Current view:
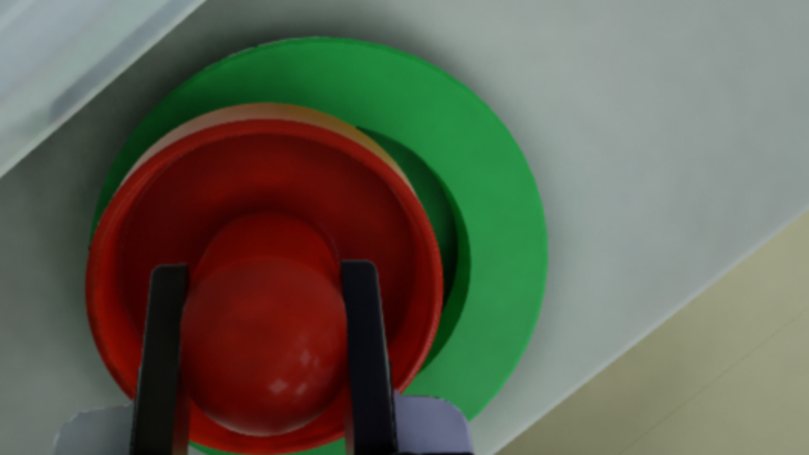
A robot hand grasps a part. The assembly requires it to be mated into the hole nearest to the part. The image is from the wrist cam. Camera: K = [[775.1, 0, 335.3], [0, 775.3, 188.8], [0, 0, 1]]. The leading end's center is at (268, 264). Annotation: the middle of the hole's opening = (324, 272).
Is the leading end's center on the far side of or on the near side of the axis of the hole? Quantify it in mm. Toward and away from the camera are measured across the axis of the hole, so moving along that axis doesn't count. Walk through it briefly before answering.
Leading end at (268, 264), hole at (324, 272)
Gap along the axis ≈ 19.9 mm
Pushed straight in, it lands at (268, 241)
Its miss has a component of 38.5 px to the near side
Scale that way ≈ 3.74 px/mm
Offset = 38.5 / 3.74 = 10.3 mm
Answer: near side, 10.3 mm

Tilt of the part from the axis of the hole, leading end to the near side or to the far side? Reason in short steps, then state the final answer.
Leading end at (268, 264)
50 mm back along its center line: (264, 362)
If it were straight, that would be at (268, 351)
The difference has a component of 10.1 px to the far side
At about 5.6 px/mm, that's 10.1 / 5.6 = 1.8 mm
Its rear end leans asin(1.8 / 50) = 2° that way, so its leading end points to the near side
Answer: near side

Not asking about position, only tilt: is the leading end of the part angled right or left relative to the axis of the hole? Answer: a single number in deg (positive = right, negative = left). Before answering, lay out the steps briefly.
Leading end at (268, 264)
50 mm back along its center line: (264, 362)
If it were straight, that would be at (268, 351)
The difference has a component of 5.9 px left
At about 6.01 px/mm, that's 5.9 / 6.01 = 1.0 mm
Its rear end leans asin(1.0 / 50) = 1° that way, so its leading end points right
Answer: 1
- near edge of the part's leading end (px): (245, 103)
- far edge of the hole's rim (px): (341, 408)
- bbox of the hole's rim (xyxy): [172, 123, 470, 410]
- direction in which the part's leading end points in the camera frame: [-0.07, -0.24, 0.97]
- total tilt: 2 degrees
